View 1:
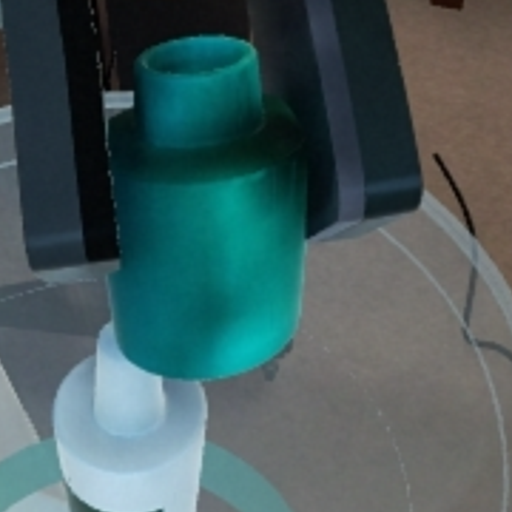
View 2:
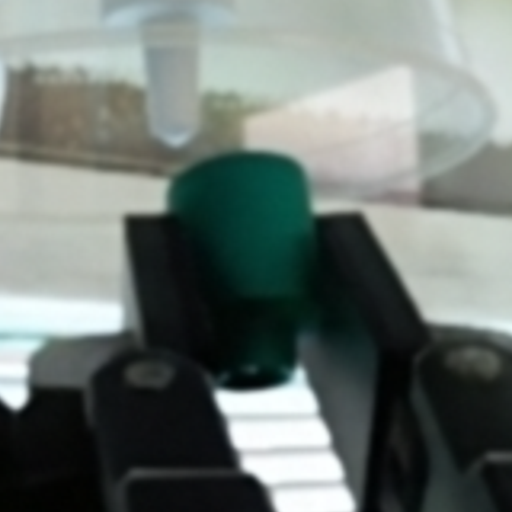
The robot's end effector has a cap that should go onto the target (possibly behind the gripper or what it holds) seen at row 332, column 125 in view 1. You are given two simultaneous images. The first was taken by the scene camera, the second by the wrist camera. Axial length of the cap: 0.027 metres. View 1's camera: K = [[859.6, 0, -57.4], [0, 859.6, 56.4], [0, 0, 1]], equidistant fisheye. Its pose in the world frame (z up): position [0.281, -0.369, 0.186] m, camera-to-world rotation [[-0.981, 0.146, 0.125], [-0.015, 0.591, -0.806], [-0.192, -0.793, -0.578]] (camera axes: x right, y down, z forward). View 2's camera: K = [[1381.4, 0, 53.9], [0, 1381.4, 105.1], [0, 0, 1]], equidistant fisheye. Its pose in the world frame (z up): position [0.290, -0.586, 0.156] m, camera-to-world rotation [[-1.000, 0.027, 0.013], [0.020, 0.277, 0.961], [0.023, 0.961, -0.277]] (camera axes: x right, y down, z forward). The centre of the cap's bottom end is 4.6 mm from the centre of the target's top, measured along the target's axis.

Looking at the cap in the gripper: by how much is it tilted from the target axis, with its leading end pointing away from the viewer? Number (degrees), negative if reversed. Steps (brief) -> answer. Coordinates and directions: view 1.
If it were straight, the cap would be seen about 35° from end-on
It's seen about 52° from end-on
Its tail end leans 52 - 35 = 17° away from the viewer, so its leading end points toward the viewer
Final answer: -17
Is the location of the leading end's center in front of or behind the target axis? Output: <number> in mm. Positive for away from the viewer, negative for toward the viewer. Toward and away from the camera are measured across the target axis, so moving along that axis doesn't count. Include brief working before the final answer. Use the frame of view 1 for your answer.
View 1: leading end at (207, 324), target at (125, 332)
View 2: leading end at (235, 182), target at (175, 141)
Let g be the gap along the axis, d the offset away from view 1's camera, and s the offset to the right in view 1
s ≈ 8.1 mm
In view 1 it looks 0.0 mm out along the axis: 0.57 g + 0.82 d - 0.07 s = 0.0
In view 2 it looks 5.5 mm out along the axis: 0.97 g - 0.24 d + 0.06 s = 5.5
Solving: g = 4.6 mm, d = -2.5 mm
Final answer: -2.5
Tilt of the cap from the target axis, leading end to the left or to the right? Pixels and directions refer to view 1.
right
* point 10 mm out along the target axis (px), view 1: (121, 271)
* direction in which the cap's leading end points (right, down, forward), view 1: [0.17, 0.93, 0.31]
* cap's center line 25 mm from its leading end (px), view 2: (253, 364)
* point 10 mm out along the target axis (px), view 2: (179, 220)
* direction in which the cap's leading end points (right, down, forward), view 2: [-0.02, -0.84, 0.55]
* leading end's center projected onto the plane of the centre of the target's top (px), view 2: (233, 147)
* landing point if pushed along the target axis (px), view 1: (205, 350)
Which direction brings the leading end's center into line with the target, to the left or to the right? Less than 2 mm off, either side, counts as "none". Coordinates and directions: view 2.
left
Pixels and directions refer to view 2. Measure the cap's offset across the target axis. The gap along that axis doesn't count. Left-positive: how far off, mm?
-7.2 mm
